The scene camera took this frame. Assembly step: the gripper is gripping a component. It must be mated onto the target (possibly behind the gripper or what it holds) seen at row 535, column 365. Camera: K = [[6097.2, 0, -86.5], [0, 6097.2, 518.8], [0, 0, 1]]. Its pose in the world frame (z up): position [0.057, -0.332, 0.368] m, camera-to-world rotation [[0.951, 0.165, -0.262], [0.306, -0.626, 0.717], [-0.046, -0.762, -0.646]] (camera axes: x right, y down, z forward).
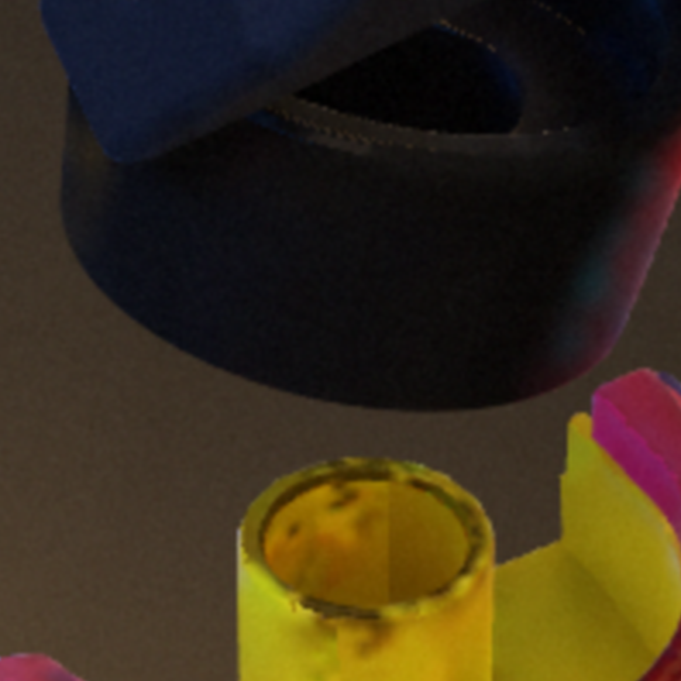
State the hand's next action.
Tilt the component's back end 11.3° left and 6.2° toward the camera, pivoting on its bottom. Move the component 1.7 mm right and 2.8 mm toward the camera. Then push it straight on.
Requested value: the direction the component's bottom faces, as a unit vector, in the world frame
[-0.16, -0.15, -0.97]
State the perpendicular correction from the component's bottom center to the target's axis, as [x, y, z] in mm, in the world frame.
[2.3, -2.3, 0.0]
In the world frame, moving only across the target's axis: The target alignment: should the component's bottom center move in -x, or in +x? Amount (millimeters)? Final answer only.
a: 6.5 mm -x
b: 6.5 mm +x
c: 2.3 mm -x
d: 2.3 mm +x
d
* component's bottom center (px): (344, 249)
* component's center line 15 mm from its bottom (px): (383, 81)
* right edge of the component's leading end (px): (630, 297)
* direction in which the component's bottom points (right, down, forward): [-0.16, 0.81, 0.56]
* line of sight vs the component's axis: 59.1°
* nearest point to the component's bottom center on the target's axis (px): (366, 272)
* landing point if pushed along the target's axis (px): (344, 512)
